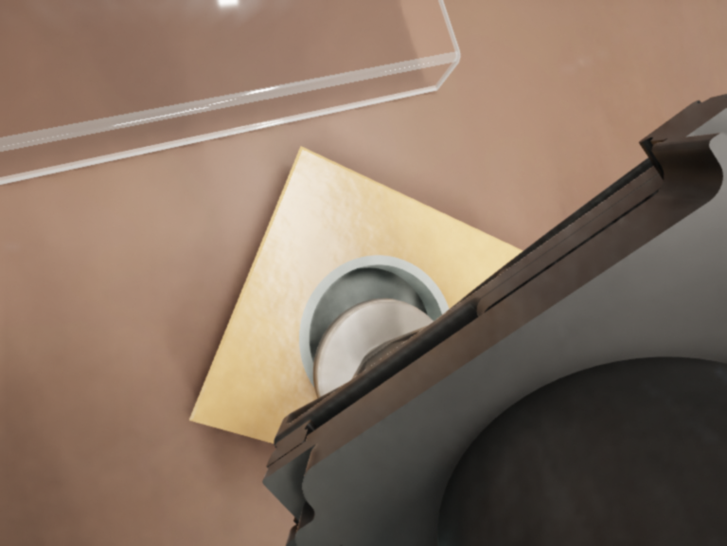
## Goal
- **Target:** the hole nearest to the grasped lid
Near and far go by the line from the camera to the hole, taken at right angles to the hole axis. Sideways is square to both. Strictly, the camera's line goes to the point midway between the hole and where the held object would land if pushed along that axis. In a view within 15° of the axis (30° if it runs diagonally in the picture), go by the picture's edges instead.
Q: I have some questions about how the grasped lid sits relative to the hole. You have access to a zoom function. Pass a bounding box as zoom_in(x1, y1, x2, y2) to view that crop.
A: zoom_in(170, 166, 550, 546)
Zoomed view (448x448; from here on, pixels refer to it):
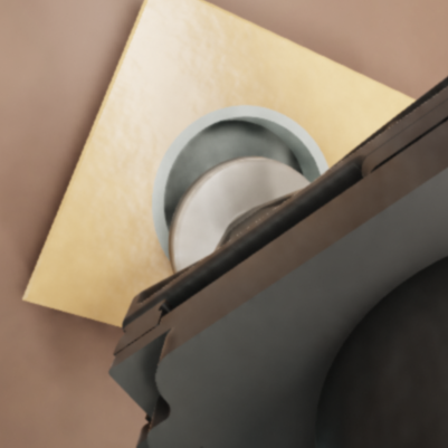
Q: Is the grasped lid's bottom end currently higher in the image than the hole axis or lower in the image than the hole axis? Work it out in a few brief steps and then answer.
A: Leading end at (250, 239), hole at (248, 200)
Gap along the axis ≈ 4.4 mm
Pushed straight in, it lands at (246, 237)
Its miss has a component of 35.0 px down in the image
Scale that way ≈ 2.67 px/mm
Offset = 35.0 / 2.67 = 13.1 mm
Final answer: lower
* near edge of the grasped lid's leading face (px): (173, 212)
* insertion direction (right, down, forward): [-0.28, 0.07, 0.96]
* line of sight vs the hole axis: 19 deg
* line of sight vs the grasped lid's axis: 22 deg
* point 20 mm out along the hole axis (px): (267, 205)
